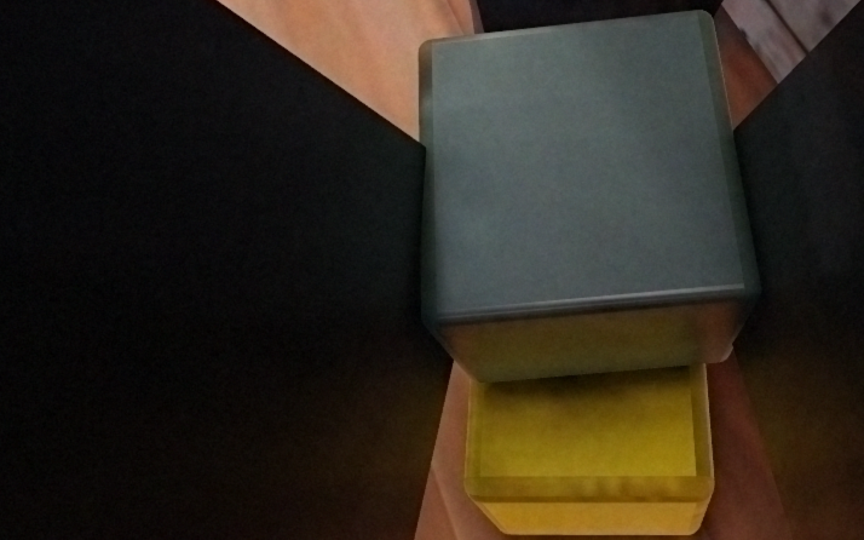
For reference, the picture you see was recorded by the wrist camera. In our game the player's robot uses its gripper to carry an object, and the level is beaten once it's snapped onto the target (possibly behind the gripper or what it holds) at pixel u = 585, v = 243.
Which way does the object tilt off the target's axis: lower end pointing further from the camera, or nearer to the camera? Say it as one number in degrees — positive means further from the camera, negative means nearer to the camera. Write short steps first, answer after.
If it were straight, the object would be seen about 24° from end-on
It's seen about 18° from end-on
Its upper end leans 24 - 18 = 6° nearer to the camera, so its lower end points further from the camera
=> 6
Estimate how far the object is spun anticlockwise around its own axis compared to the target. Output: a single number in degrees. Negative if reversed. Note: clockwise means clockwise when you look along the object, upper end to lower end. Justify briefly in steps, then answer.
Across its lower end, its midline runs from (466, 264) to (710, 241)
Matched to the target, that would run from (466, 255) to (711, 250)
So it's rolled about 5° anticlockwise
=> 5
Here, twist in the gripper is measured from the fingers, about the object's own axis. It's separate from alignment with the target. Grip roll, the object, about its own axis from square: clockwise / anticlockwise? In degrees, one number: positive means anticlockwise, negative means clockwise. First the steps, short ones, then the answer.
Across its lower end, its midline runs from (466, 264) to (710, 241)
Square in the fingers, that would run from (466, 259) to (711, 246)
So it's rolled about 2° anticlockwise
=> 2
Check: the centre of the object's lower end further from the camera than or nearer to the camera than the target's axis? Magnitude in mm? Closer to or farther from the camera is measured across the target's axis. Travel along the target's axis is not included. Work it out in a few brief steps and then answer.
Lower end at (587, 253), target at (585, 243)
Gap along the axis ≈ 2.0 mm
Pushed straight on, it lands at (588, 259)
Its miss has a component of 16.7 px nearer to the camera
Scale that way ≈ 7.36 px/mm
Offset = 16.7 / 7.36 = 2.3 mm
=> Nearer, 2.3 mm
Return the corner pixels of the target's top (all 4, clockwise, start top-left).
(488, 54), (681, 46), (715, 495), (460, 495)
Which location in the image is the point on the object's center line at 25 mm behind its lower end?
(576, 172)
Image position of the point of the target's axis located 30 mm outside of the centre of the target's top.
(568, 113)
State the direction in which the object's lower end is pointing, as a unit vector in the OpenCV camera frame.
[0.09, 0.42, 0.91]
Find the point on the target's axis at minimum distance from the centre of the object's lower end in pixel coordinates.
(584, 236)
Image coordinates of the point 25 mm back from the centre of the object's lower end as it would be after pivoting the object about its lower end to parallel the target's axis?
(575, 149)
